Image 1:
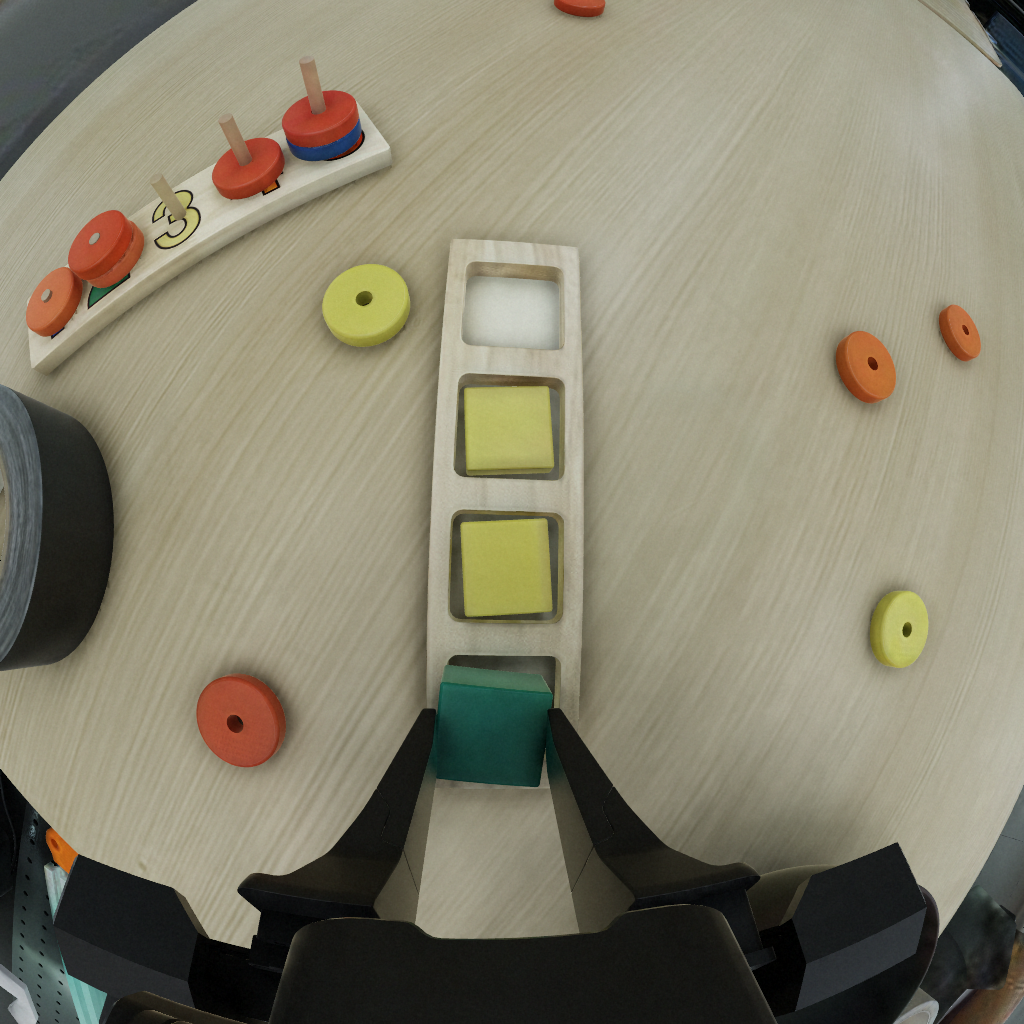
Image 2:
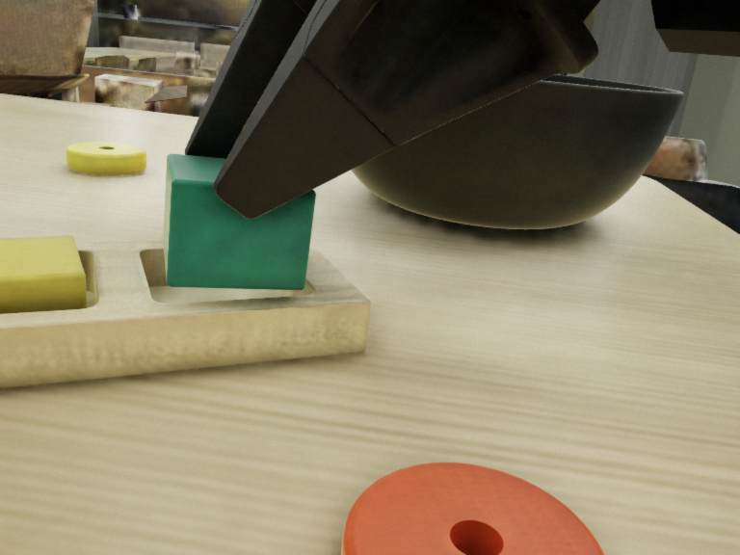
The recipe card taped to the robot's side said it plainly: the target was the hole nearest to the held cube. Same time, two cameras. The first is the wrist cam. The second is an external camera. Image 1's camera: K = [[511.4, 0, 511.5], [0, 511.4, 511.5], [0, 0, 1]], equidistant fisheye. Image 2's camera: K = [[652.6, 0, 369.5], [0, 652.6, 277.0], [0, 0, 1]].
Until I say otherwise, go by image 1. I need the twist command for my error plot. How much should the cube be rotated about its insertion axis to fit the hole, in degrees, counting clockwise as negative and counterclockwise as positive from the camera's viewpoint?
5.2°
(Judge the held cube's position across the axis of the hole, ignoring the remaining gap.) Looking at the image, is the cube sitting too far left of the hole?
Yes
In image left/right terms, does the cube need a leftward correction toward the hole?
No
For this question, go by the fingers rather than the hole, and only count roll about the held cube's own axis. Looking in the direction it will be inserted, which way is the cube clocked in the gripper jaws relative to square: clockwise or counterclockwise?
Clockwise
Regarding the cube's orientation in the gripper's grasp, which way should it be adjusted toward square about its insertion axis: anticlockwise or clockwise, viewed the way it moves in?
Anticlockwise
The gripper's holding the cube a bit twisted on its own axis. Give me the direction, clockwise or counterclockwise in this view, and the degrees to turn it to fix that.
Counterclockwise, 6.4°
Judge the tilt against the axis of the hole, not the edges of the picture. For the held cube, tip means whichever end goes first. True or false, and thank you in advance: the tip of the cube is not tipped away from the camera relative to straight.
True
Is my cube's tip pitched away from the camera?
No.
